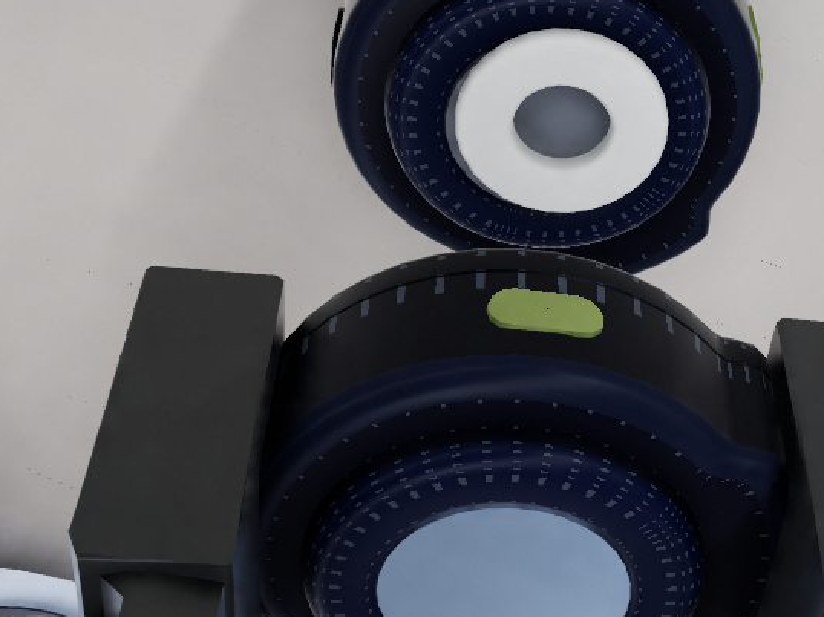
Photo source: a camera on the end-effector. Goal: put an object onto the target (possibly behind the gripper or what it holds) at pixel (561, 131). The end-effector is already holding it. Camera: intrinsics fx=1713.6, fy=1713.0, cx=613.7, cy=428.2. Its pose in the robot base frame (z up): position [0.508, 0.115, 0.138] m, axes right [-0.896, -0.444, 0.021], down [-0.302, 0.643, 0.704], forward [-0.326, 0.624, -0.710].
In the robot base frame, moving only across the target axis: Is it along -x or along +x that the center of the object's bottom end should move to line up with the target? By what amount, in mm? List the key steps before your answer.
Move right ≈ 2.3 mm, along [-0.91, -0.41, 0.00]
Move to the far side ≈ -6.1 mm, along [-0.41, 0.91, 0.00]
x: 2.3 × -0.91 + -6.1 × -0.41 = 0.4 mm
Answer: +x, 0.4 mm
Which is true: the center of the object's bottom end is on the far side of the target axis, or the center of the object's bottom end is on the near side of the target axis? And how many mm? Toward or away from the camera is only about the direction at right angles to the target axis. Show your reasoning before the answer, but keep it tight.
Leading end at [521, 438], target at [561, 131]
Gap along the axis ≈ 22.8 mm
Pushed straight on, it lands at [527, 204]
Its miss has a component of 73.7 px to the far side
Scale that way ≈ 12.07 px/mm
Offset = 73.7 / 12.07 = 6.1 mm
Answer: far side, 6.1 mm
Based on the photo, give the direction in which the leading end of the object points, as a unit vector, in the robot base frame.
[0.01, 0.01, -1.00]
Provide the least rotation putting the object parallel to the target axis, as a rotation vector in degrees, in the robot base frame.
[-1, 1, 0]
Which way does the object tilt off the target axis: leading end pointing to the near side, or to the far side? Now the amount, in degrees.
0°
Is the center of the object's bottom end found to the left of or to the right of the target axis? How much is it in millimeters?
left, 2.3 mm
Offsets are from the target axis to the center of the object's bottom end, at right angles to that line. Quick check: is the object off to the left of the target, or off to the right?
It's off to the left.
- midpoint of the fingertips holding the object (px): [522, 444]
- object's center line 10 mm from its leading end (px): [521, 565]
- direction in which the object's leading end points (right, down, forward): [-0.04, -0.70, 0.71]
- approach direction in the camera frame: [-0.02, -0.70, 0.71]
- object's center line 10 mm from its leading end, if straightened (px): [518, 566]
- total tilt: 1°
